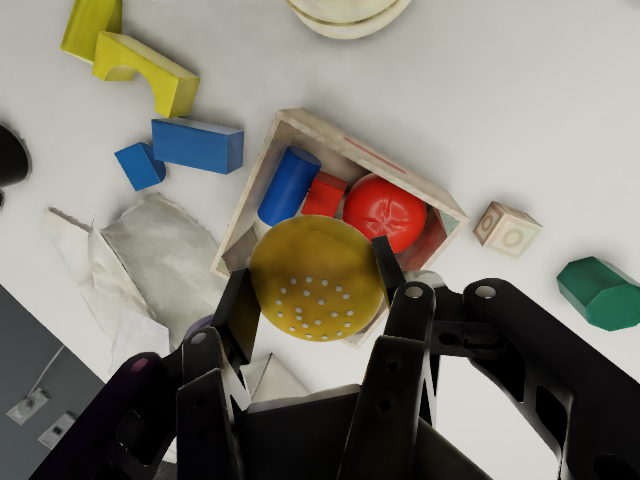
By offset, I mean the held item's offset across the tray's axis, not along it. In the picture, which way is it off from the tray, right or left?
right
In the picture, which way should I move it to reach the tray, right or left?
left
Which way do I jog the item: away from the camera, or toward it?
away
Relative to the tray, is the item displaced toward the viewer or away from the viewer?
Toward the viewer
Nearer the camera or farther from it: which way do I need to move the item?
Farther from it.
